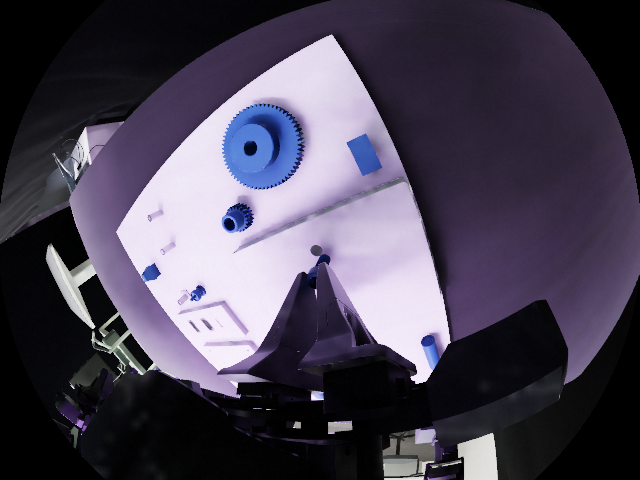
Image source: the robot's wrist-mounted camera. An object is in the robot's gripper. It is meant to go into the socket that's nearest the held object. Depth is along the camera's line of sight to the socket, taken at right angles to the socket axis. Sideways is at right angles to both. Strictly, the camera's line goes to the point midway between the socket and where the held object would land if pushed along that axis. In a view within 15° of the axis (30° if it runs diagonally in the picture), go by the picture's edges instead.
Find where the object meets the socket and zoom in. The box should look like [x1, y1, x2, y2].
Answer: [280, 220, 380, 320]
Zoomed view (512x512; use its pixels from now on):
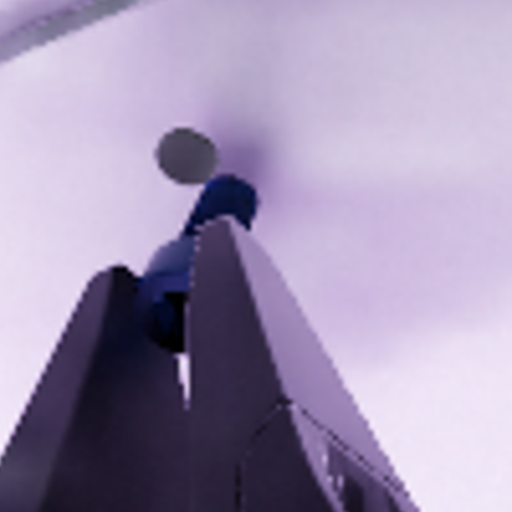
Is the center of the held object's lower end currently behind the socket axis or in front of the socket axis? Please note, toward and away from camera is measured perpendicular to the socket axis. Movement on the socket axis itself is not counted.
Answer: Behind
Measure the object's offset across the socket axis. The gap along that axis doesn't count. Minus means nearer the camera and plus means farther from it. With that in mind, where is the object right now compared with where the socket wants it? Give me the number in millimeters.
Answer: +2 mm
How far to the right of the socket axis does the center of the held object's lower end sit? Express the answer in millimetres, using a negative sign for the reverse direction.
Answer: 8
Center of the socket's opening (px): [186, 157]
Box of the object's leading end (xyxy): [200, 173, 258, 225]
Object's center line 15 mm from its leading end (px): [205, 255]
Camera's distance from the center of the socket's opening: 15.9 cm
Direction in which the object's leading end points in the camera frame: [0.23, -0.41, 0.89]
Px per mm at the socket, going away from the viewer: 6.1
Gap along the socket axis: 2 mm
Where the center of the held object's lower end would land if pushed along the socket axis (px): [232, 192]
